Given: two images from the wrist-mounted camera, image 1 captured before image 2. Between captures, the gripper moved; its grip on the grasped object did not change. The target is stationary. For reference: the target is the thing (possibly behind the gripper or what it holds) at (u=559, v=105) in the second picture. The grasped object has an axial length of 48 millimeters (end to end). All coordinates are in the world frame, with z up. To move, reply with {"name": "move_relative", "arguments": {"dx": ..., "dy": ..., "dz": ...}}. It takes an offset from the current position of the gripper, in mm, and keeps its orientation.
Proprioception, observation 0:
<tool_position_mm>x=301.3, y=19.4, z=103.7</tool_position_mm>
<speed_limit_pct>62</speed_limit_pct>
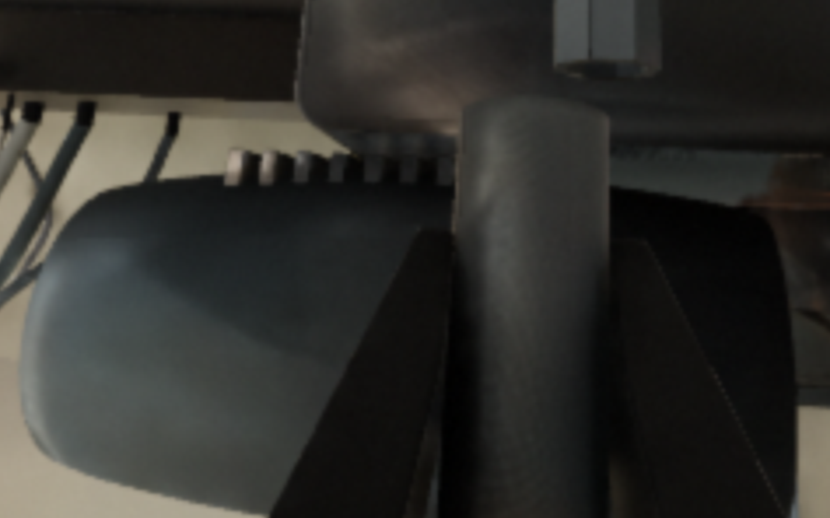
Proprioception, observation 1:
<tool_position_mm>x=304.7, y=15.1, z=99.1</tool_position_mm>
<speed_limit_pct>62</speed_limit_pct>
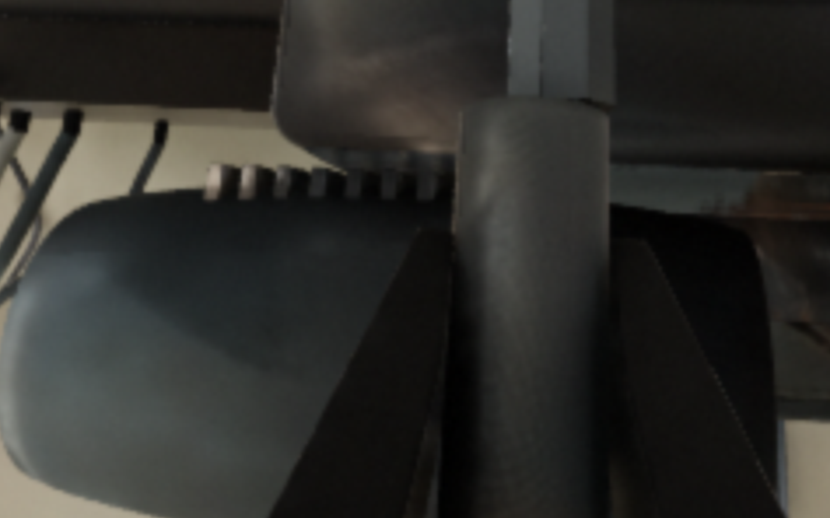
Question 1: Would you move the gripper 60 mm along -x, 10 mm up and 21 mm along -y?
{"name": "move_relative", "arguments": {"dx": -60.0, "dy": -21.0, "dz": 10.0}}
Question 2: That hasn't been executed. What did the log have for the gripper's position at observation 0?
x=301.3, y=19.4, z=103.7
